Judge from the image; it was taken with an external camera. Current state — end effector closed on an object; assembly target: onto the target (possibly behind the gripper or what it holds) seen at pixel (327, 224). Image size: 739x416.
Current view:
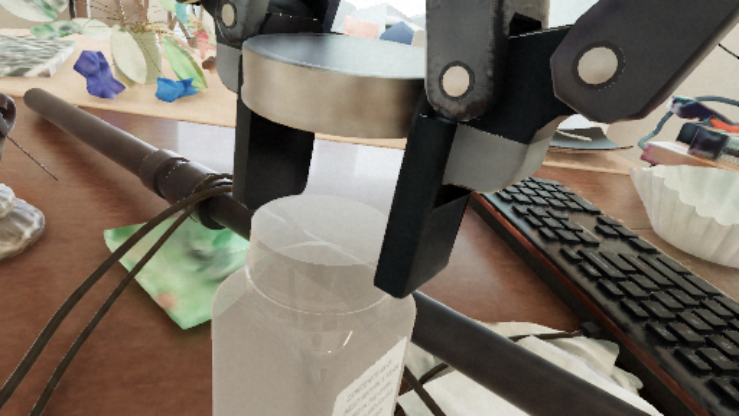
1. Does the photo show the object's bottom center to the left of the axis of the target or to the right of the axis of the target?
right

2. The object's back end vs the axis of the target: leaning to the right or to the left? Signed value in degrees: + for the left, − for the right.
3

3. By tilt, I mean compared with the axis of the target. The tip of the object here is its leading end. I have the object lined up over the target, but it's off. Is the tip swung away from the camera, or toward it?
Away from the camera.

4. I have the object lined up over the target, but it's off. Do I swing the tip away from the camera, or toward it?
Toward the camera.
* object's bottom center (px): (351, 102)
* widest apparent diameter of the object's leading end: 215 px
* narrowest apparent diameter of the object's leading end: 60 px
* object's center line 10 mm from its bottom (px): (356, 54)
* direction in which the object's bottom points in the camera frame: [-0.11, 0.87, 0.48]
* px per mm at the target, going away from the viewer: 1.9
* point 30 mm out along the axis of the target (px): (343, 104)
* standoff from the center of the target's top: 30.8 mm
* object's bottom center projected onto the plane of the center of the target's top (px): (333, 227)
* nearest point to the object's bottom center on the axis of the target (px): (343, 100)
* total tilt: 4°
